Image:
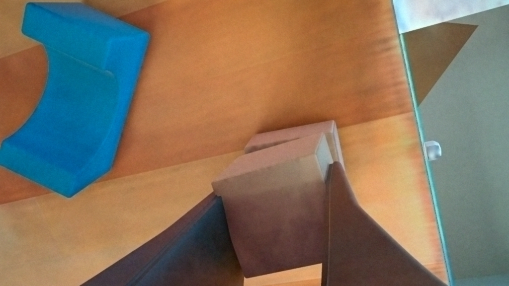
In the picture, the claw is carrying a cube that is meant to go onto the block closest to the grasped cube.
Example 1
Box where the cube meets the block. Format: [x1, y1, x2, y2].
[200, 86, 400, 286]
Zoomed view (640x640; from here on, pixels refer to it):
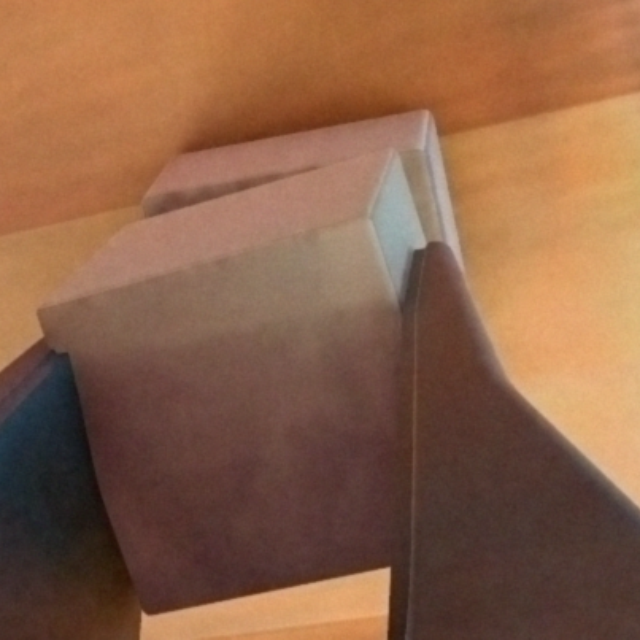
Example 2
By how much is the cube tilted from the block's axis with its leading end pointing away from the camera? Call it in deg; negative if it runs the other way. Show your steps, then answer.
If it were straight, the cube would be seen about 25° from end-on
It's seen about 19° from end-on
Its tail end leans 25 - 19 = 6° toward the camera, so its leading end points away from the camera
Final answer: 6
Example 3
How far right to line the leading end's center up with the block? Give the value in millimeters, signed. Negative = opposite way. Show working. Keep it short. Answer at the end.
Leading end at (299, 319), block at (308, 302)
Gap along the axis ≈ 4.1 mm
Pushed straight on, it lands at (303, 303)
Its miss has a component of 4.0 px left
Scale that way ≈ 9.52 px/mm
Offset = 4.0 / 9.52 = 0.4 mm
Final answer: 0.4
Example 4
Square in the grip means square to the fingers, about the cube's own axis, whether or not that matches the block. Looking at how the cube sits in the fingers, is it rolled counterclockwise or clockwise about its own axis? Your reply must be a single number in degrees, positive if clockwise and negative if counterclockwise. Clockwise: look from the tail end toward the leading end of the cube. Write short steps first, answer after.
Across its leading end, its midline runs from (166, 353) to (439, 282)
Square in the fingers, that would run from (162, 340) to (443, 296)
So it's rolled about 6° counterclockwise
Final answer: -6
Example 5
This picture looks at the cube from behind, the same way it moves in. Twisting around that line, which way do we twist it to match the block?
Clockwise.
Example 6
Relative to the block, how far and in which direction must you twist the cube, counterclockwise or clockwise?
Twist it 6° clockwise.
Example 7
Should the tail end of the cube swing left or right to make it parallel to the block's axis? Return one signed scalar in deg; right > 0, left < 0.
2
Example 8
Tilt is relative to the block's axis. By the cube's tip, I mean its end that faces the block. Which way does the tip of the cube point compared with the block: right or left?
Right
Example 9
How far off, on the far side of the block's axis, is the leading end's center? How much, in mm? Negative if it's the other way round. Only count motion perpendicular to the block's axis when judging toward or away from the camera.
0.3
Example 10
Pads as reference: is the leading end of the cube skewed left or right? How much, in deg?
0°
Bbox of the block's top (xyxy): [135, 144, 482, 443]
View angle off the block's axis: 24°
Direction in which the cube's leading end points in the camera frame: [0.22, -0.21, 0.95]
